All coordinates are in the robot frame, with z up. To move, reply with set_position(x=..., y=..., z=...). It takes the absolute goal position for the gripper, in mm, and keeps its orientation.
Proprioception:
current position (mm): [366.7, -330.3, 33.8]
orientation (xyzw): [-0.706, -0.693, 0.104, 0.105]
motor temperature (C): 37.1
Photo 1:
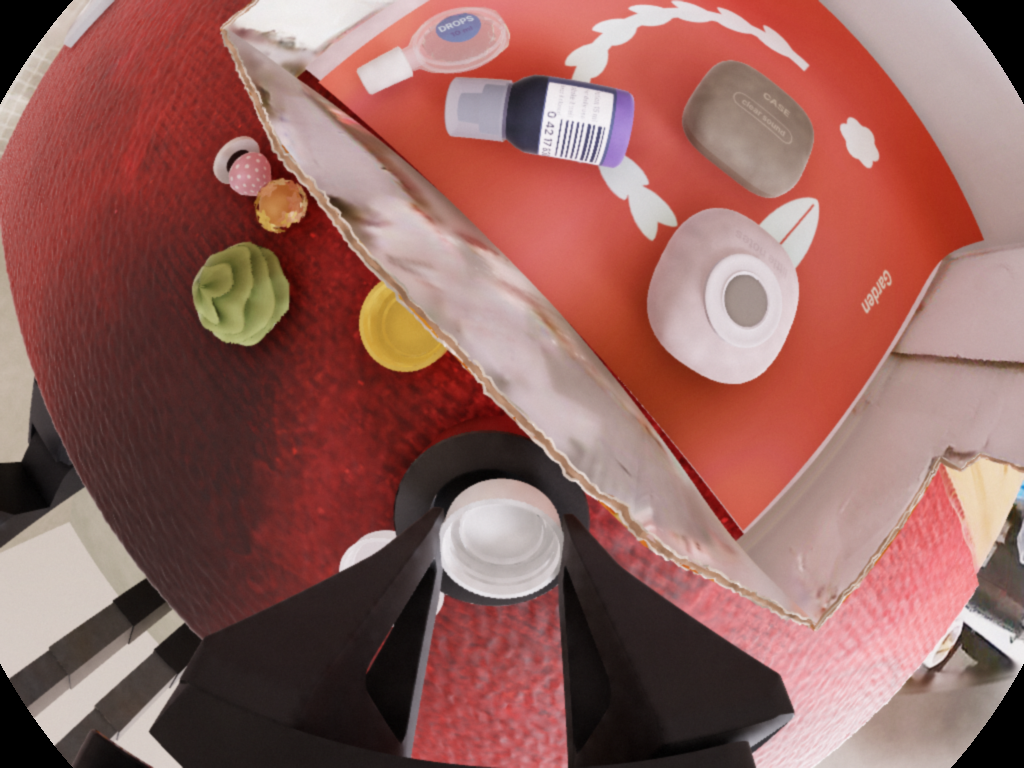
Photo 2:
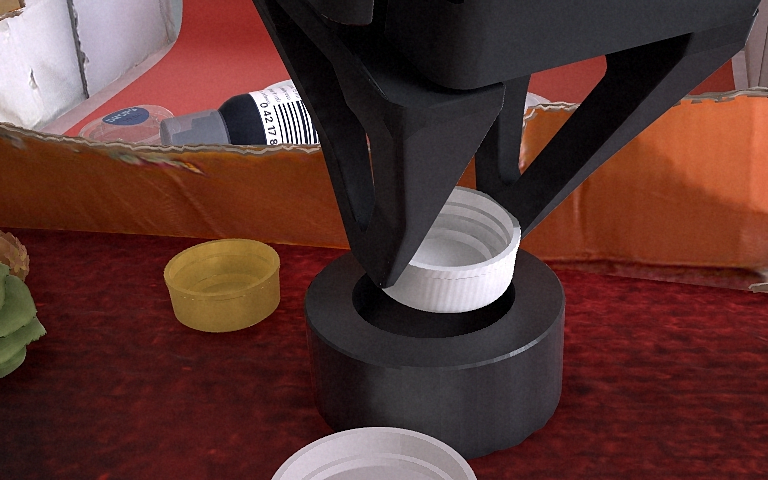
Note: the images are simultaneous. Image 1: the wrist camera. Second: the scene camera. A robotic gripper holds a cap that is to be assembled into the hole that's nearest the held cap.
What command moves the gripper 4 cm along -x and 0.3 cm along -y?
set_position(x=326.7, y=-333.3, z=33.8)

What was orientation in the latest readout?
[-0.706, -0.693, 0.104, 0.105]

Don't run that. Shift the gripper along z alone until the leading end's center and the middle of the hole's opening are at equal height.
set_position(x=366.7, y=-330.3, z=30.8)
